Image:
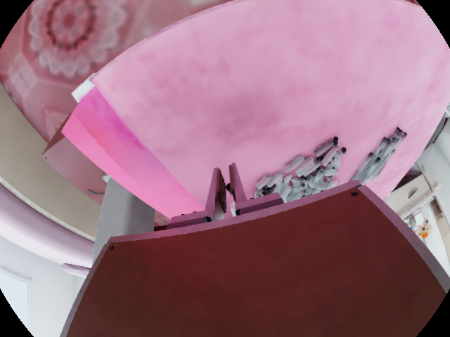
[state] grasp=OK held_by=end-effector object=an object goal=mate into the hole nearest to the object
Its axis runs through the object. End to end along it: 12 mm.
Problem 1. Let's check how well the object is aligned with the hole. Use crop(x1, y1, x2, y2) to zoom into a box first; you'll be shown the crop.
crop(190, 160, 290, 260)
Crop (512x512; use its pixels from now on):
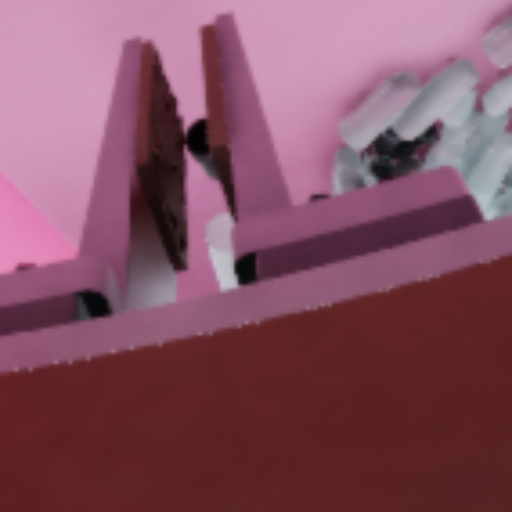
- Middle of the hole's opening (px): [227, 232]
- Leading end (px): [220, 164]
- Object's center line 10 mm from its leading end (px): [208, 139]
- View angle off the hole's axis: 28°
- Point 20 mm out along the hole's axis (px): [214, 186]
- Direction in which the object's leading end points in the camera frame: [0.26, 0.56, 0.79]
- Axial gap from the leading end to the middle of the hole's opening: 23.1 mm
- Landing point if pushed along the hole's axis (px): [234, 218]
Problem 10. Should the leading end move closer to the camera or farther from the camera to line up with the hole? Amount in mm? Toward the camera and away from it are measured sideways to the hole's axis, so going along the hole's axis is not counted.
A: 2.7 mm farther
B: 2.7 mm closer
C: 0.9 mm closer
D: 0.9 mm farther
B
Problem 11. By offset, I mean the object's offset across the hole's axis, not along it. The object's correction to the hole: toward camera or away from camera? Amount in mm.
Toward camera, 2.7 mm.
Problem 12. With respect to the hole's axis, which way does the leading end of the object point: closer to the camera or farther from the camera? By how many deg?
Farther, 3°
